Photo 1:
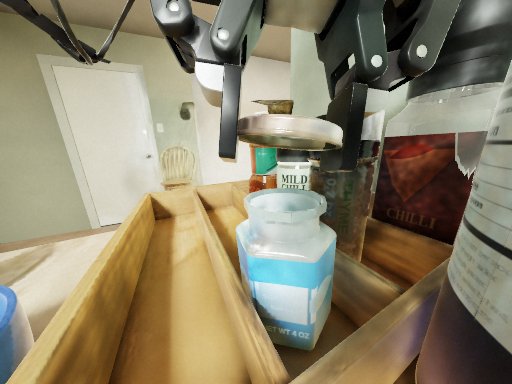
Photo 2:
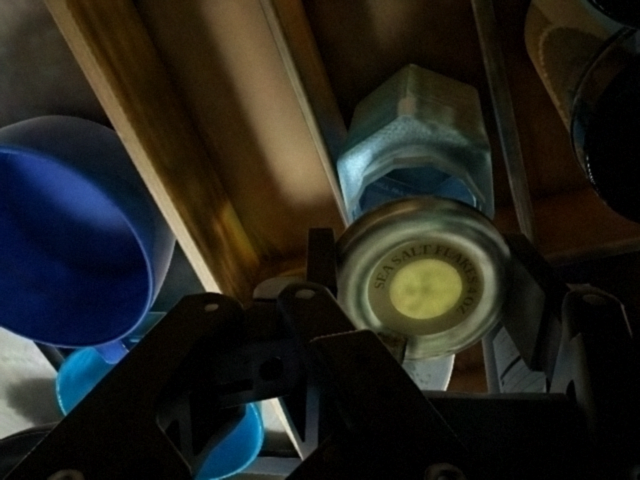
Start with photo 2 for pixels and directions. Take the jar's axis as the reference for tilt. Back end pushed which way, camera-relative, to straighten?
Away from the camera.
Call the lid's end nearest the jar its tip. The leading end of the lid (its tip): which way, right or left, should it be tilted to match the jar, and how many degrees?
Right, 10°
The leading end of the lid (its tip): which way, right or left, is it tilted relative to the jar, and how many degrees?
Left, 10°
